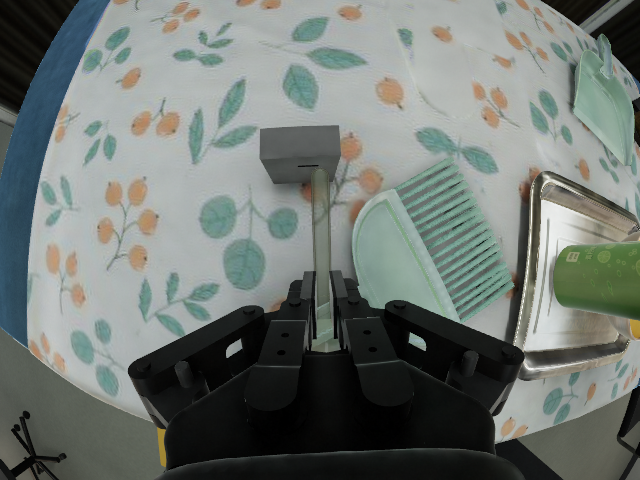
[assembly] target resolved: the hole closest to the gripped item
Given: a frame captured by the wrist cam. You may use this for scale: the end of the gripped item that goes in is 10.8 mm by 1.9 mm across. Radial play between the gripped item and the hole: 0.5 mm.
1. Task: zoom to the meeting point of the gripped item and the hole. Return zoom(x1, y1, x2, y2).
zoom(280, 140, 380, 240)
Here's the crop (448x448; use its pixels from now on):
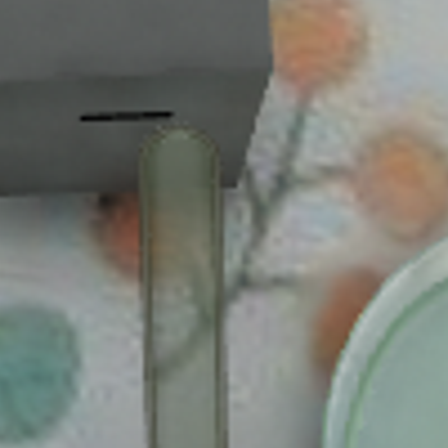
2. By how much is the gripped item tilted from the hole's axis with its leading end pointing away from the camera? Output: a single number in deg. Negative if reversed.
-1
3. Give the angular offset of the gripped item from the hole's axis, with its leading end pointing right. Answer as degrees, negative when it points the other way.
1
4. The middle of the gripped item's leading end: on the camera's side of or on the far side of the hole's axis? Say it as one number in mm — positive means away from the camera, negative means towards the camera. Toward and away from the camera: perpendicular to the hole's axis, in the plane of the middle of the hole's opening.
4
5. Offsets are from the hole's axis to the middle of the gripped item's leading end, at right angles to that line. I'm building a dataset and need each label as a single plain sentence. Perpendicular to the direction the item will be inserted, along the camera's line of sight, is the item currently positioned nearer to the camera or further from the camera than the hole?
It is positioned further from the camera.
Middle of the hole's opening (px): x=126, y=116
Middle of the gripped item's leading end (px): x=178, y=125
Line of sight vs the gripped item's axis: 74°
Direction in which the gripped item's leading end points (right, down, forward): [-0.03, -1.00, 0.02]
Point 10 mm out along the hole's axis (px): x=128, y=193
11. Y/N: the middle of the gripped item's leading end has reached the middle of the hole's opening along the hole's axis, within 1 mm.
Yes
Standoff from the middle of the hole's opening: 0 mm
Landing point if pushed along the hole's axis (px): x=178, y=125
